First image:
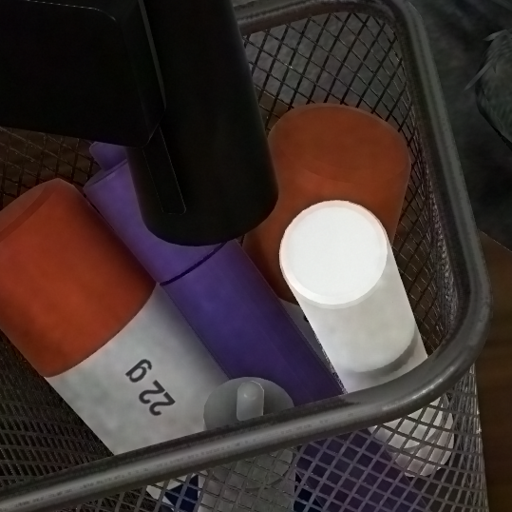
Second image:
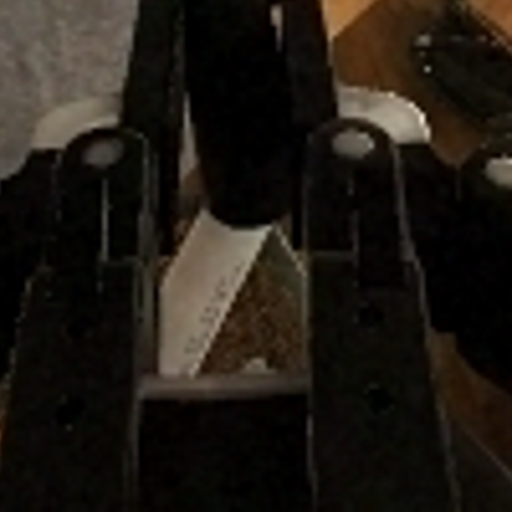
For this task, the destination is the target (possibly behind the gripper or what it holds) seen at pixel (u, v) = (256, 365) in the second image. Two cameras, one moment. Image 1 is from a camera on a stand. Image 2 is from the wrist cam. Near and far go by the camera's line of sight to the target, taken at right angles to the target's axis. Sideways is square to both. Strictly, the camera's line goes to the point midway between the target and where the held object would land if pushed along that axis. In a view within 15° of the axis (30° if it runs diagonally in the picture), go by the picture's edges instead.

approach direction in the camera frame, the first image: [0.25, 0.64, 0.73]
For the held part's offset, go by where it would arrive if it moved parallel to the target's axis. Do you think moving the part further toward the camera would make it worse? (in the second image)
No
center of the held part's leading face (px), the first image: (210, 201)
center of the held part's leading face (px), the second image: (253, 188)
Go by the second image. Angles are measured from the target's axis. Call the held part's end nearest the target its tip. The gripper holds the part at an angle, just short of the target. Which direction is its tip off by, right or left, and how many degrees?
Right, 8 degrees
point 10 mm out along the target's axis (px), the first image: (226, 345)
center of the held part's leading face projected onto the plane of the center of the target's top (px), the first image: (296, 387)
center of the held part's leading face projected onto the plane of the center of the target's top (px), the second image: (250, 326)
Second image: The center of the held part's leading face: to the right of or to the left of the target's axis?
left
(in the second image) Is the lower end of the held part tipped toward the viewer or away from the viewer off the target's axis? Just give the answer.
toward
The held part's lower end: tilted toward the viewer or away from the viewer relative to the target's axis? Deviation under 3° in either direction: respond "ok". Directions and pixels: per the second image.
toward
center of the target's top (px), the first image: (247, 387)
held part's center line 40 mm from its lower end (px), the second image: (224, 9)
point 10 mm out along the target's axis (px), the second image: (256, 333)
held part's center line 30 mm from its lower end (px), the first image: (161, 9)
